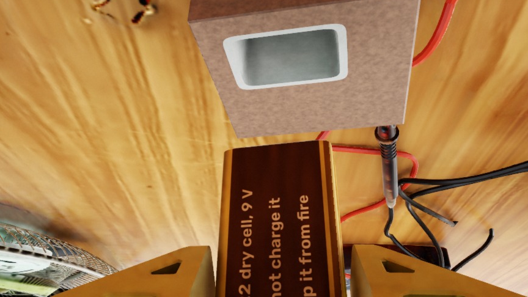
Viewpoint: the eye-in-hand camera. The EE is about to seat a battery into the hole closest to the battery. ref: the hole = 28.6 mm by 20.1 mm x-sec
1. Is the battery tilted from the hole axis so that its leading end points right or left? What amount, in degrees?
0°

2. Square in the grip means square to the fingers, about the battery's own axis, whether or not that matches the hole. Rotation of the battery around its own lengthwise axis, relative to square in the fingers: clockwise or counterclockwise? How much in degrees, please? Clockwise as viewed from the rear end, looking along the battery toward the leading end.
counterclockwise, 9°

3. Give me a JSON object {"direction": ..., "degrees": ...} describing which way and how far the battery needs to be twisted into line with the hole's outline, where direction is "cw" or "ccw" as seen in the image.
{"direction": "cw", "degrees": 2}

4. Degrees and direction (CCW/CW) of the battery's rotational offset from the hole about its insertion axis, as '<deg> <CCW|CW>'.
2 CCW

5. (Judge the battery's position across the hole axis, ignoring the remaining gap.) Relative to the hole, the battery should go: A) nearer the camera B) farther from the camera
B

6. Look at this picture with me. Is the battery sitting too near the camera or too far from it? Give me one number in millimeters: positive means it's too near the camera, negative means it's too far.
+2.6 mm

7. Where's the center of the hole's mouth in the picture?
[287, 59]

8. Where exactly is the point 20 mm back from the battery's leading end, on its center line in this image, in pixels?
[282, 242]

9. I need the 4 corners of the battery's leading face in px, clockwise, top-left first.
[221, 147], [330, 136], [336, 169], [239, 178]

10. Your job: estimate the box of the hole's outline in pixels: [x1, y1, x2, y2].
[229, 27, 340, 87]

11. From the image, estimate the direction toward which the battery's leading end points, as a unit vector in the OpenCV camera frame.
[0.02, -0.83, 0.55]

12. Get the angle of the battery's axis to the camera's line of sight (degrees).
61°

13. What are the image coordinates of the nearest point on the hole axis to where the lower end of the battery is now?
[290, 164]

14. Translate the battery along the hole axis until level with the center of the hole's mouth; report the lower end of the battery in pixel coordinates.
[279, 53]
